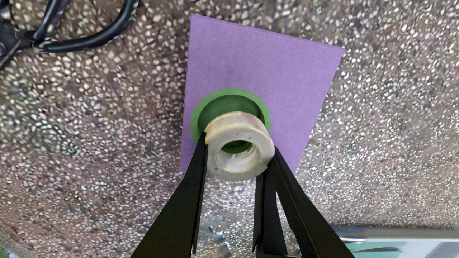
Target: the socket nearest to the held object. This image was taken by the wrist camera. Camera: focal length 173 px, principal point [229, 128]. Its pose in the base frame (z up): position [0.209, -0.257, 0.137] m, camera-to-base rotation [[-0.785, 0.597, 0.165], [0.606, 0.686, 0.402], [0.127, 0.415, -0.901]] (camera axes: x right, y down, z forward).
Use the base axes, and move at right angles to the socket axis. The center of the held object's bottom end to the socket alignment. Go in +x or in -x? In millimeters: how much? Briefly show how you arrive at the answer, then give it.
Move right ≈ 0.4 mm, along [-0.94, 0.35, 0.00]
Move away from the camera ≈ -7.2 mm, along [0.35, 0.94, 0.00]
x: 0.4 × -0.94 + -7.2 × 0.35 = -2.9 mm
Answer: 2.9 mm -x
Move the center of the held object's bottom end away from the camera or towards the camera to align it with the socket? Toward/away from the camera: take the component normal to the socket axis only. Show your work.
Leading end at [234, 139], socket at [231, 127]
Gap along the axis ≈ 3.1 mm
Pushed straight in, it lands at [234, 137]
Its miss has a component of 9.7 px away from the camera
Scale that way ≈ 1.34 px/mm
Offset = 9.7 / 1.34 = 7.2 mm
Answer: Towards
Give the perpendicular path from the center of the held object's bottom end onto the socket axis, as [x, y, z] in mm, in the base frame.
[-2.9, -6.6, 0.0]
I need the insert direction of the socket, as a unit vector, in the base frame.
[0.00, 0.00, -1.00]
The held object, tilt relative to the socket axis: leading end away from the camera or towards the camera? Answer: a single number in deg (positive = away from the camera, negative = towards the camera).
-7
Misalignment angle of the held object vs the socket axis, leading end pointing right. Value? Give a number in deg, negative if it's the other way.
4
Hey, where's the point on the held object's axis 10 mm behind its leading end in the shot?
[236, 148]
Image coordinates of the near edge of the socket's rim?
[220, 95]
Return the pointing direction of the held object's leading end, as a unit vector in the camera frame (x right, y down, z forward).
[-0.09, -0.53, 0.84]
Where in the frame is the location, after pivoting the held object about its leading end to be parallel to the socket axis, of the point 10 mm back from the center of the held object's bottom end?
[237, 147]
